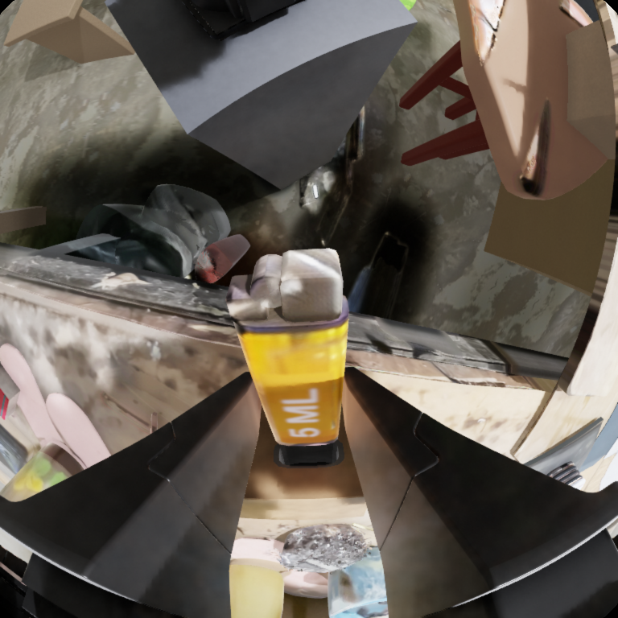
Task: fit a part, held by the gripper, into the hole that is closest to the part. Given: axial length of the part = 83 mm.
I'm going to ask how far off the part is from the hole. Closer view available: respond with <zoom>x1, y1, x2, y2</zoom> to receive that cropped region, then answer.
<zoom>80, 248, 450, 618</zoom>
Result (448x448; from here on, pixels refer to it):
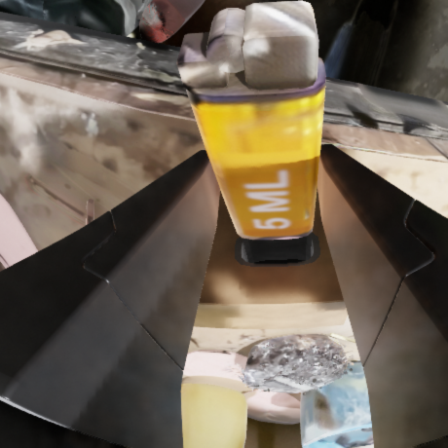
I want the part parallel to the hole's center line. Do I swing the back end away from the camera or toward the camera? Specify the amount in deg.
7° away
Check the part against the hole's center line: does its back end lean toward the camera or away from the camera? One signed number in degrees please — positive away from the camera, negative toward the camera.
-7
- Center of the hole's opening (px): (277, 248)
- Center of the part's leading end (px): (274, 225)
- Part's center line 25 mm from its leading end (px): (270, 191)
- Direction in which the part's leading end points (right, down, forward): [0.04, 0.73, 0.68]
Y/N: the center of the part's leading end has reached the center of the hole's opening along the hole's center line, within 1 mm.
No
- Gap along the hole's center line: 18.9 mm
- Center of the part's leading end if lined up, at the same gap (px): (274, 225)
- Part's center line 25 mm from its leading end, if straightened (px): (269, 182)
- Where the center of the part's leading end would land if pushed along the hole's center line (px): (277, 248)
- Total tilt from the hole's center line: 7°
